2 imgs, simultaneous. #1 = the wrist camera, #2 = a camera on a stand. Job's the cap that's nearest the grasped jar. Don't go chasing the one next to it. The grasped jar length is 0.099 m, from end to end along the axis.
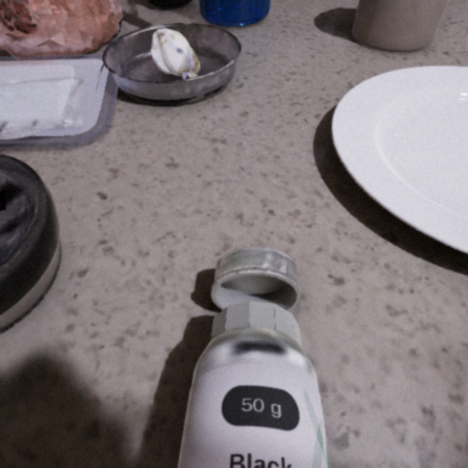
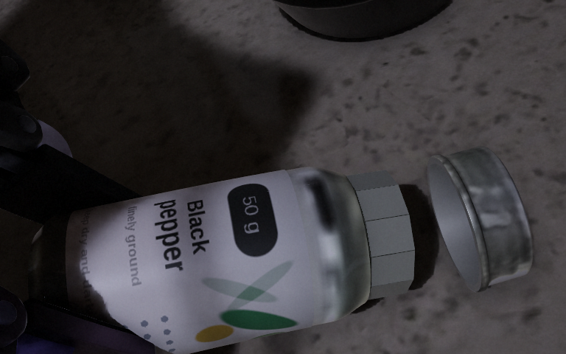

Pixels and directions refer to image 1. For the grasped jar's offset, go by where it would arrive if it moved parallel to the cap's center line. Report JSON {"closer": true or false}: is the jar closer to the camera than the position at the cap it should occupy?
{"closer": true}
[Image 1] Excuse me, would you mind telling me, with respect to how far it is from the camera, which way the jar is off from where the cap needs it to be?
Too near the camera
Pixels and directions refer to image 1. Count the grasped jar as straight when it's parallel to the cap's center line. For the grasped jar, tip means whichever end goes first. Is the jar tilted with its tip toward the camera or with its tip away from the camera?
It's tilted 11.7° with its tip away from the camera.
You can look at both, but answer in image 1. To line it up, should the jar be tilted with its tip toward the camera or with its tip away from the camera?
Tilt it 11.7° with its tip toward the camera.
